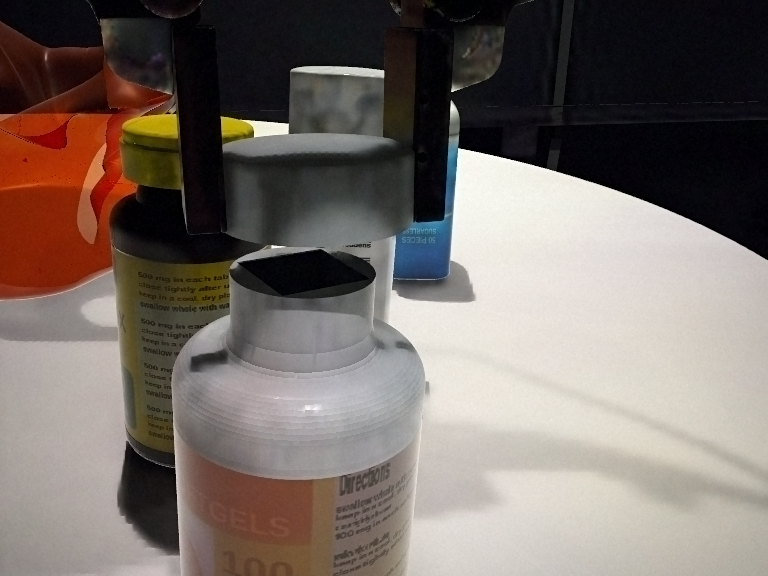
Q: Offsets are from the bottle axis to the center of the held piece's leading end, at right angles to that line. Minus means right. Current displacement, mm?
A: -2.5 mm

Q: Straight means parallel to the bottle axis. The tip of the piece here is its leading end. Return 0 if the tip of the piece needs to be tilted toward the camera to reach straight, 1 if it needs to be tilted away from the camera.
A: 1

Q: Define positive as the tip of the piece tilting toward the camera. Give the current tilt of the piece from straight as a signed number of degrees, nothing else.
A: 2

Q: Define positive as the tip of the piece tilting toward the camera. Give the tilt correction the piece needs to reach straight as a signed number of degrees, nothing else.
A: -2

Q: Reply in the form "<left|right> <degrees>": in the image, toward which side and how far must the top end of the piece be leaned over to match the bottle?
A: right 3

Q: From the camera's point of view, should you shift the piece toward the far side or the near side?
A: The far side

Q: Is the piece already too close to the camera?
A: Yes
